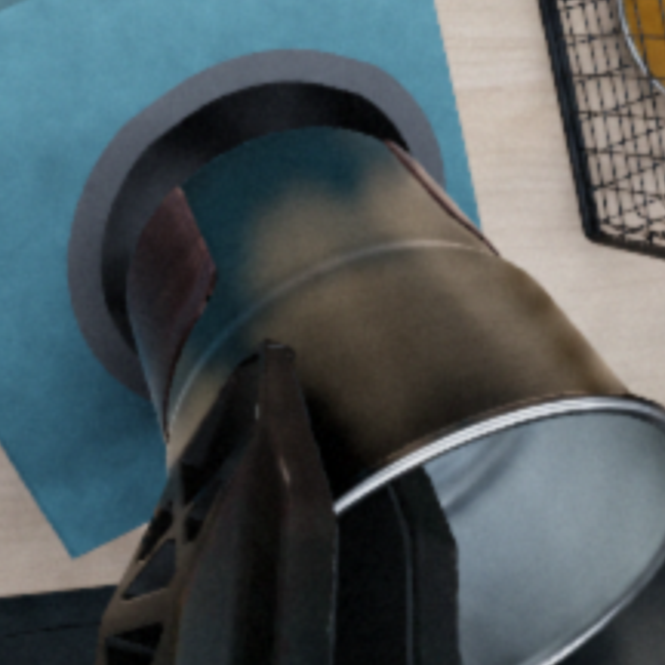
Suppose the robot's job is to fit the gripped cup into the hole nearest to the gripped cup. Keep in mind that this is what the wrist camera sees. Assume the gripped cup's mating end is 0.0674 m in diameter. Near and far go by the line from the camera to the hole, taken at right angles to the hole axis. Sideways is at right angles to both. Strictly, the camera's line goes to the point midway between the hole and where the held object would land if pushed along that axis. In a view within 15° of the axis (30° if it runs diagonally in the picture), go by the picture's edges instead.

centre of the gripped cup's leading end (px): (286, 264)
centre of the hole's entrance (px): (269, 243)
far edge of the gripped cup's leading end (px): (363, 346)
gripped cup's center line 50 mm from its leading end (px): (384, 439)
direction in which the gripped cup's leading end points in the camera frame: [-0.33, -0.52, 0.79]
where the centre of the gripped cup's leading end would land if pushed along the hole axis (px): (266, 243)
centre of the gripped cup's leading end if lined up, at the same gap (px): (289, 265)

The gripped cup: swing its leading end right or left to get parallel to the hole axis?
left

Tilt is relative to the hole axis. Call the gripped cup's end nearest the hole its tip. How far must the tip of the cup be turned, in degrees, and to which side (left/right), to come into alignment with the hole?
9 degrees, left

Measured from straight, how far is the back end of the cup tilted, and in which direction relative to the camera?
4°, away from the camera
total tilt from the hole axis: 10°
